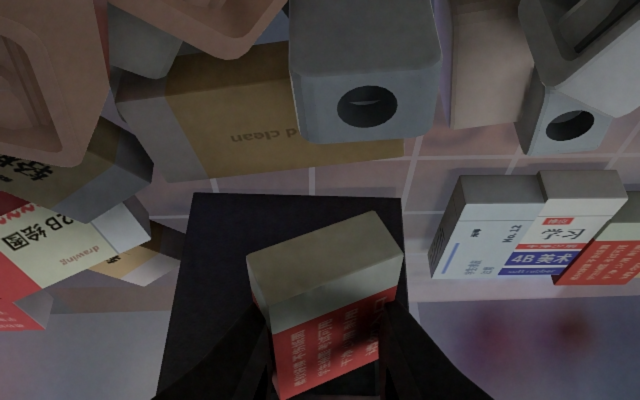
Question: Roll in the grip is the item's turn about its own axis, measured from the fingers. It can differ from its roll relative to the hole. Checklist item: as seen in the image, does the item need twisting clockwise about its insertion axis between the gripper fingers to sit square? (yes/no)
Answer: Yes
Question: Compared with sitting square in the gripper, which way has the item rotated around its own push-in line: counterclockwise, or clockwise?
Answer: It has rotated counterclockwise, by 25.7 degrees.
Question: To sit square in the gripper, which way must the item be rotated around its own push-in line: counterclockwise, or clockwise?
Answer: It must be rotated clockwise, by 25.7 degrees.
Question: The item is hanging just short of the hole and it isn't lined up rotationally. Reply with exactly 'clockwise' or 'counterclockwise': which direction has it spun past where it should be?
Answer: counterclockwise
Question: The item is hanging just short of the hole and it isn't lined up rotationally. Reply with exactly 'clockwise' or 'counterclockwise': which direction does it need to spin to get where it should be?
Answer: clockwise
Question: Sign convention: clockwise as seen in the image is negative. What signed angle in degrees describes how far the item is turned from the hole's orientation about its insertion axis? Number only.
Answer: 25.5
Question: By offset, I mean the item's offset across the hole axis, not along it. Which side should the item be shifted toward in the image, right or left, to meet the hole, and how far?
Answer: Left, 0.8 mm
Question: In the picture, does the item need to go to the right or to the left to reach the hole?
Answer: It needs to go to the left.
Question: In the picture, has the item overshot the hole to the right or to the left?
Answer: It has overshot to the right.
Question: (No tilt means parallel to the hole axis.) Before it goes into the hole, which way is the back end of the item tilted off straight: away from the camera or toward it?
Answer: The back end is tilted 7.0° away from the camera.
